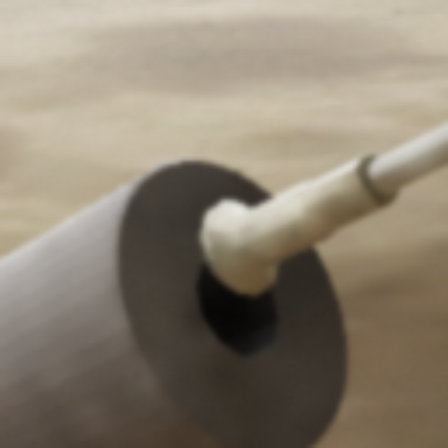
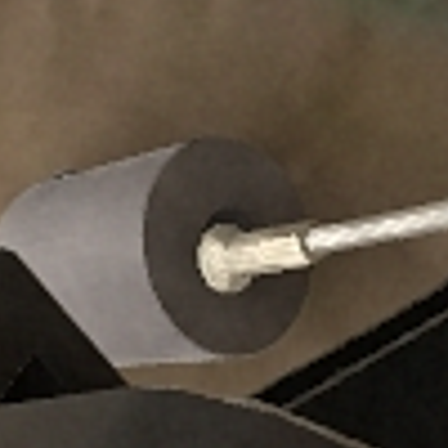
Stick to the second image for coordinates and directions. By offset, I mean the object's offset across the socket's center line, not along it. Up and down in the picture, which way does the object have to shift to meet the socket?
Up
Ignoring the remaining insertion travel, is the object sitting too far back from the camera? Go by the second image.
No.
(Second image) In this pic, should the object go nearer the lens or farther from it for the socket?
Farther
